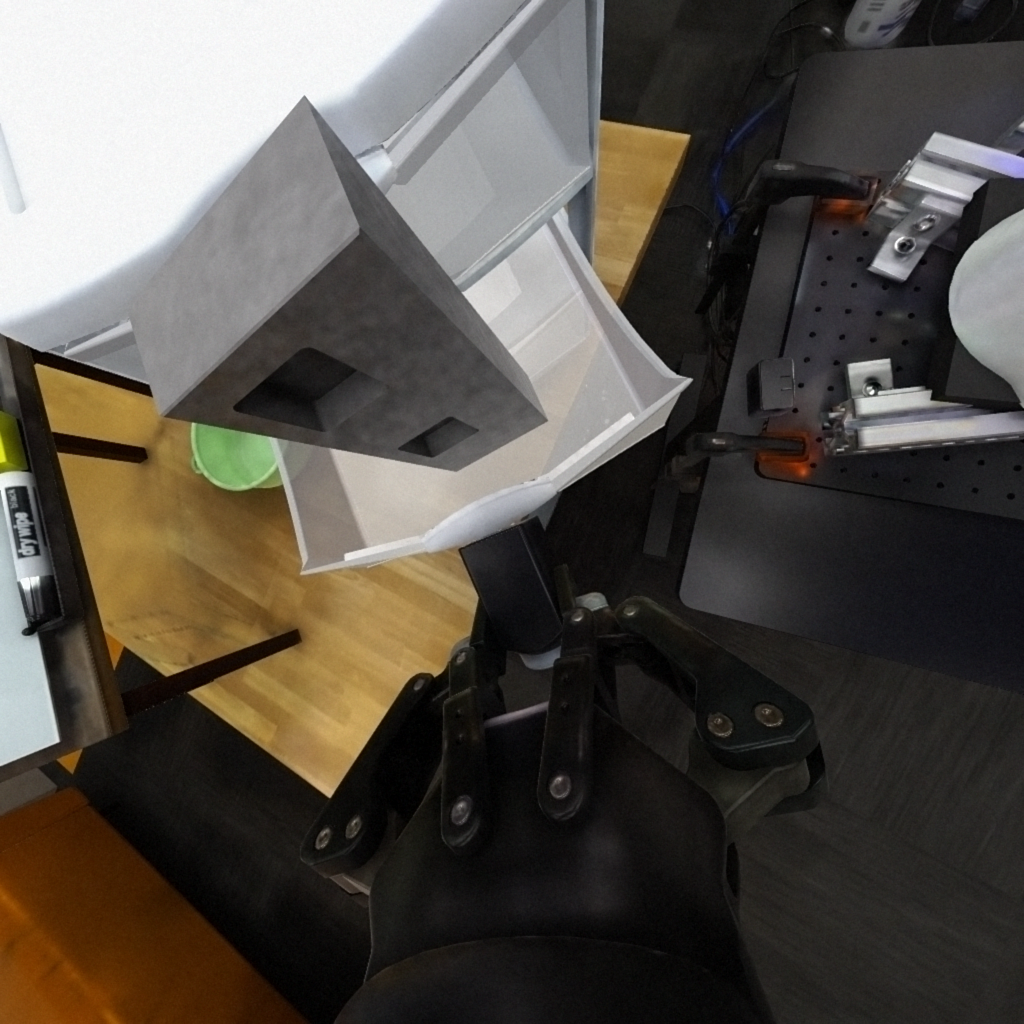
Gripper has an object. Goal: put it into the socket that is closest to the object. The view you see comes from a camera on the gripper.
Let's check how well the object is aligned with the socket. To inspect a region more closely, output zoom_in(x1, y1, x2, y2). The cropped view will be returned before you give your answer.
zoom_in(300, 260, 740, 700)
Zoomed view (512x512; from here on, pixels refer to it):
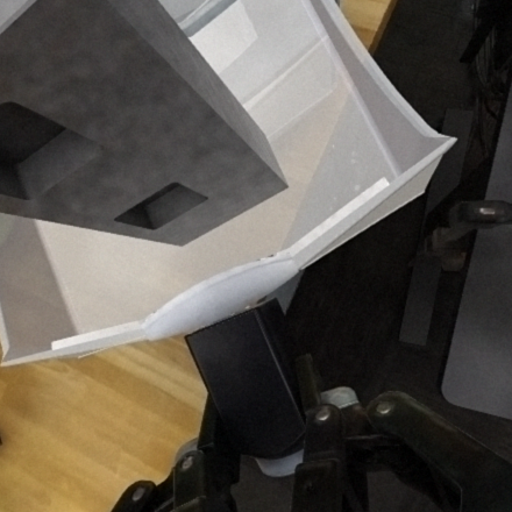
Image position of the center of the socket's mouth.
(163, 208)
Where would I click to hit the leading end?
(232, 315)
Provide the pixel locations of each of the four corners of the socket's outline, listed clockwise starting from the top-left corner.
(111, 220), (174, 180), (209, 198), (154, 230)
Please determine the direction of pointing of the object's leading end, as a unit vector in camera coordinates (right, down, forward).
[-0.38, -0.92, 0.01]
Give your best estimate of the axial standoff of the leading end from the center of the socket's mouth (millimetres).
62.4
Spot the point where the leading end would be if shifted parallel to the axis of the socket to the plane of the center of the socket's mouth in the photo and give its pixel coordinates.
(179, 190)
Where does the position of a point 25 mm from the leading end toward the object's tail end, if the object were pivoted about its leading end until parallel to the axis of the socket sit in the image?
(254, 368)
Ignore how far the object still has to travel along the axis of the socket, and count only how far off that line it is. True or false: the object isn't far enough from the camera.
True
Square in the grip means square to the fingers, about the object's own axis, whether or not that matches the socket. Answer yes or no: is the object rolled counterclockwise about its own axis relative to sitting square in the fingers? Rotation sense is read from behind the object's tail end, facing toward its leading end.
Yes
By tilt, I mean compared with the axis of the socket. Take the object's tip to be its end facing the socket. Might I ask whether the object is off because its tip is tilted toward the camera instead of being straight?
Yes
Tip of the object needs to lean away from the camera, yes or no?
Yes
